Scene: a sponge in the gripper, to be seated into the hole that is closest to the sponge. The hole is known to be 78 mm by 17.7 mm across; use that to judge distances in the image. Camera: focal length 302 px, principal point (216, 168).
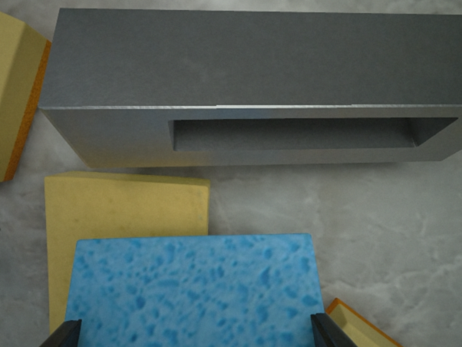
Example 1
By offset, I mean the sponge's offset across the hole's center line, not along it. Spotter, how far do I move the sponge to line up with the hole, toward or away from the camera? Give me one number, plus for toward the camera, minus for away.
+26.0 mm
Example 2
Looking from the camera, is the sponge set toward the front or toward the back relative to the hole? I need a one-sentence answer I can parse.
It is set toward the back.
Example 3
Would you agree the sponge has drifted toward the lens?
No
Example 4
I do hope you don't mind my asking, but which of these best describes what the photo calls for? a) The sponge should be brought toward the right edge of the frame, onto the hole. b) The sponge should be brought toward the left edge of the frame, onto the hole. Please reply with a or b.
a
